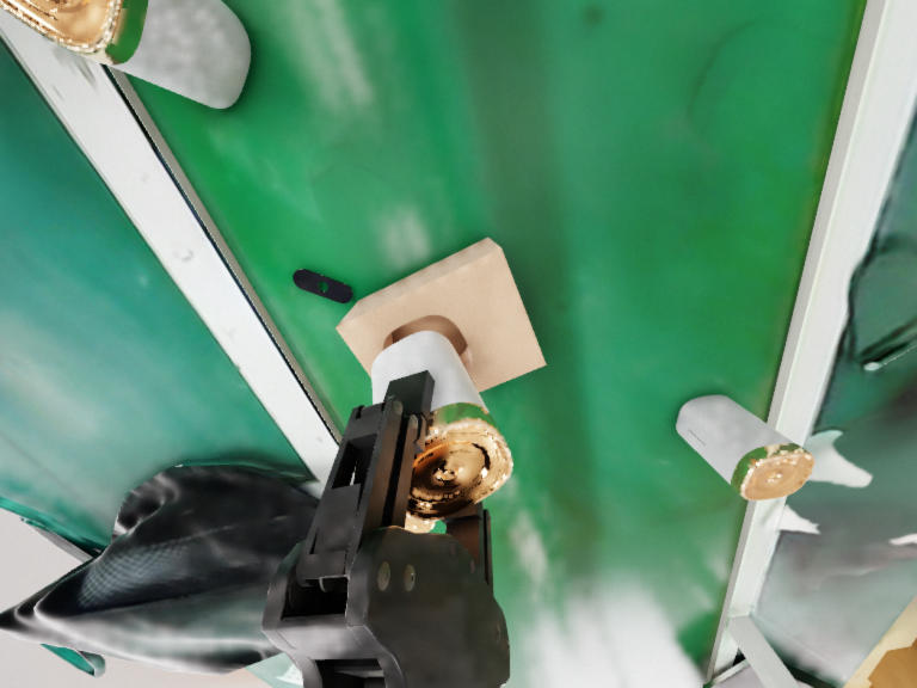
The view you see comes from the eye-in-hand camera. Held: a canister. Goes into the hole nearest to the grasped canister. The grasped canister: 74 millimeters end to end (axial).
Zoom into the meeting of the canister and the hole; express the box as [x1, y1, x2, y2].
[260, 270, 560, 570]
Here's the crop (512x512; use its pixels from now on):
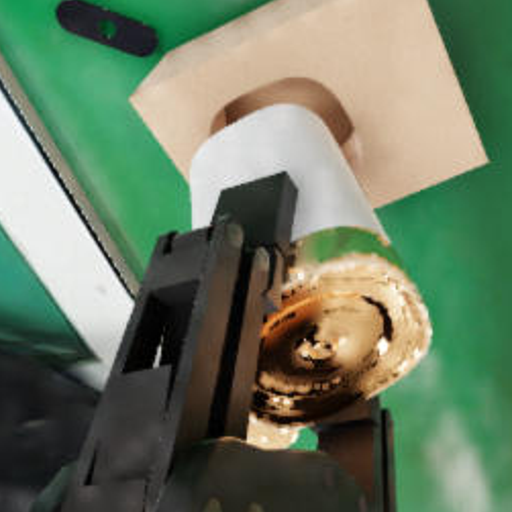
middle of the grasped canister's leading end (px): (271, 171)
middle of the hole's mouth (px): (287, 148)
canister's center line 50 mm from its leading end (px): (302, 275)
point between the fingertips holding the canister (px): (306, 267)
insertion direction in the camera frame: [-0.05, -0.43, 0.90]
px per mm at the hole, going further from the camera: 2.4
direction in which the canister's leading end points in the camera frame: [-0.27, -0.47, 0.84]
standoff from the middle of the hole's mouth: 15.0 mm
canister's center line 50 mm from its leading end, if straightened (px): (257, 271)
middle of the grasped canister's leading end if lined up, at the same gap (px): (285, 168)
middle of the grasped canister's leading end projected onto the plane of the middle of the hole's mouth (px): (274, 151)

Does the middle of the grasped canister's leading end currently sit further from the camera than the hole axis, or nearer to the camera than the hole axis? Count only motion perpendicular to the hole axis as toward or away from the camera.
further

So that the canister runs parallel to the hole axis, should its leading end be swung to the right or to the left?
right

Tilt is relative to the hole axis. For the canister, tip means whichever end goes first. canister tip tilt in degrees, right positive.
-13.7

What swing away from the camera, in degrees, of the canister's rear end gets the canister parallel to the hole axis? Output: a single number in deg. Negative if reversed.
-1.5
